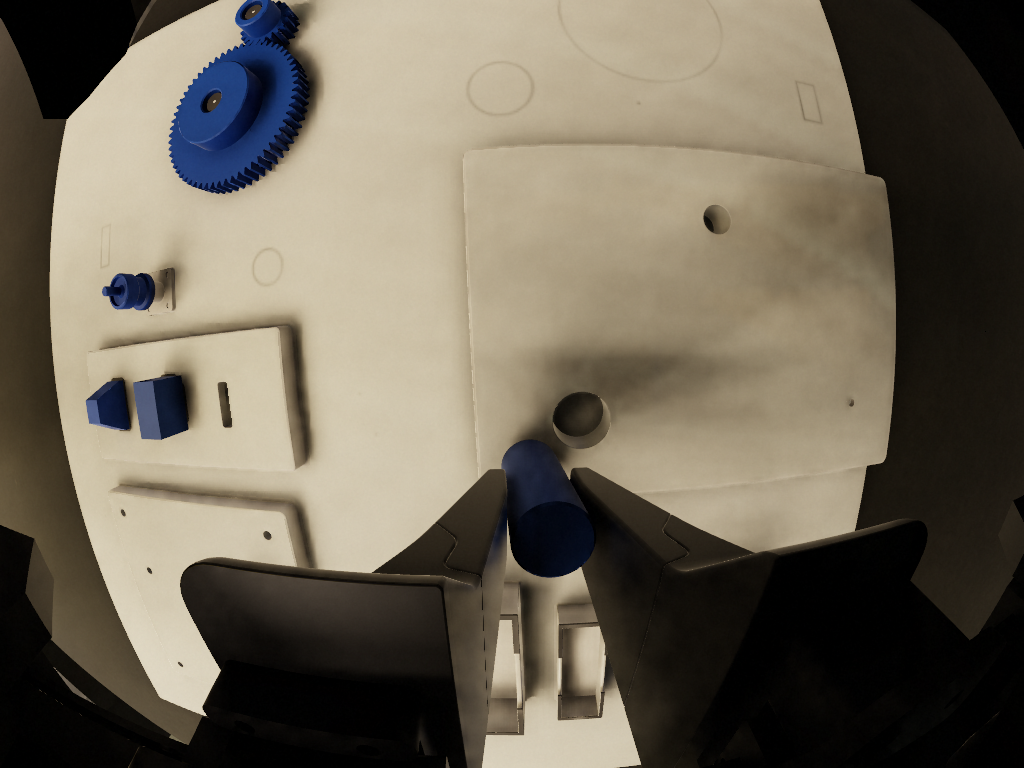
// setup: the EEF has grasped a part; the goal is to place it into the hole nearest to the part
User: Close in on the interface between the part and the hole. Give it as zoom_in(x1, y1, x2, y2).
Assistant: zoom_in(430, 320, 710, 600)
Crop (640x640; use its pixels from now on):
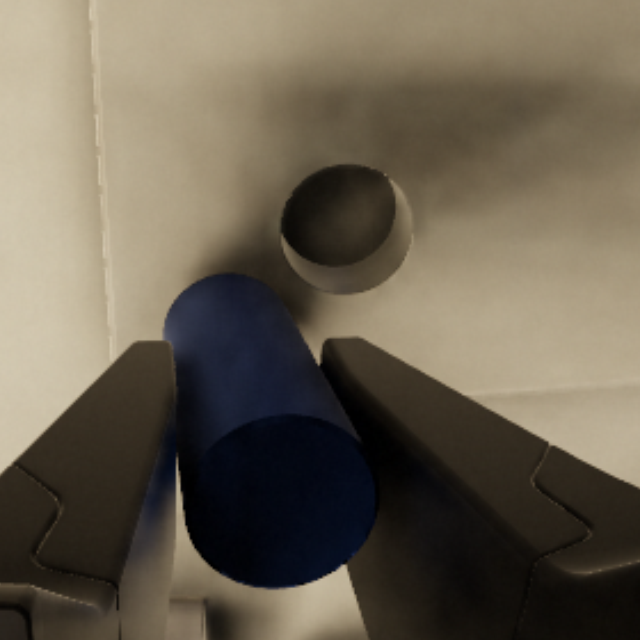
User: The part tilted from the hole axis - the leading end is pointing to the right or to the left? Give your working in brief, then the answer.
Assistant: Leading end at (227, 334)
30 mm back along its center line: (256, 422)
If it were straight, that would be at (225, 429)
The difference has a component of 31.2 px to the right
At about 10.06 px/mm, that's 31.2 / 10.06 = 3.1 mm
Its back end leans asin(3.1 / 30) = 6° that way, so its leading end points to the left
So: Left
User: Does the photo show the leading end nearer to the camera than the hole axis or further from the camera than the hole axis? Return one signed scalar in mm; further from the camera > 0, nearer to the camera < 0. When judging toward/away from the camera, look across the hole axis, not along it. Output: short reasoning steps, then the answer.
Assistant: Leading end at (227, 334), hole at (347, 230)
Gap along the axis ≈ 2.3 mm
Pushed straight in, it lands at (227, 328)
Its miss has a component of 74.2 px further from the camera
Scale that way ≈ 7.52 px/mm
Offset = 74.2 / 7.52 = 9.9 mm
So: 9.9
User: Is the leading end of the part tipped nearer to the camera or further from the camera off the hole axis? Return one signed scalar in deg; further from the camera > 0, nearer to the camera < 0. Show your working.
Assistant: If it were straight, the part would be seen about 19° from end-on
It's seen about 18° from end-on
Its back end leans 19 - 18 = 1° nearer to the camera, so its leading end points further from the camera
So: 1
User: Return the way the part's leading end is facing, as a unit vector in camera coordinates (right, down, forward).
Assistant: [-0.06, -0.12, 0.99]
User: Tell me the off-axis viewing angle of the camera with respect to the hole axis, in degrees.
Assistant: 14
